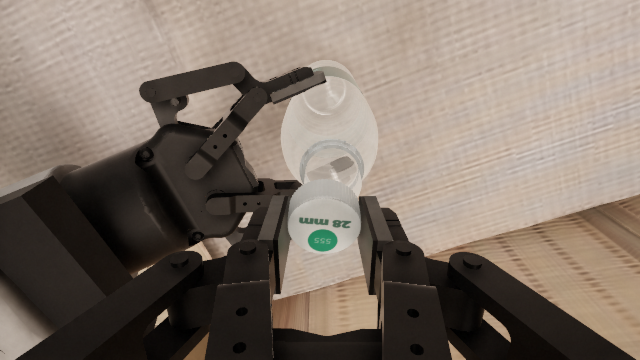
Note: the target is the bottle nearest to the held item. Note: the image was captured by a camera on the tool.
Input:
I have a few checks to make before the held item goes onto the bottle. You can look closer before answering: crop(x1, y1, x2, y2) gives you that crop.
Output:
crop(260, 130, 410, 280)
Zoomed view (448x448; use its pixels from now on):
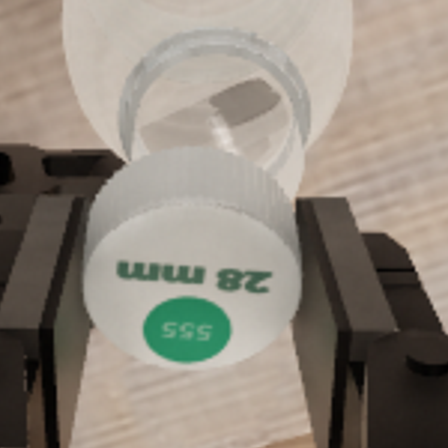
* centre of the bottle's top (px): [217, 164]
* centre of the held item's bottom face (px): [191, 234]
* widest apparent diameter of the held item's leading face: 210 px
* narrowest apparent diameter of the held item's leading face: 168 px
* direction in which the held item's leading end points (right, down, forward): [0.00, -0.53, 0.85]
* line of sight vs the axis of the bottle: 26.1°
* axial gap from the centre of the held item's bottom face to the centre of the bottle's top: 7.4 mm
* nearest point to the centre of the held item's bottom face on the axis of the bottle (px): [219, 187]
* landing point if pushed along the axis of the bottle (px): [191, 209]

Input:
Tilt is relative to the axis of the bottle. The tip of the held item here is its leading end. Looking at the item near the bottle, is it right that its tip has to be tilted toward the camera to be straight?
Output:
No

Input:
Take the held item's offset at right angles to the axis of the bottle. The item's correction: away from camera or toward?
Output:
Toward the camera.

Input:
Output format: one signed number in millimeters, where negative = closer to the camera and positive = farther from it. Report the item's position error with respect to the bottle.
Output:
7.6
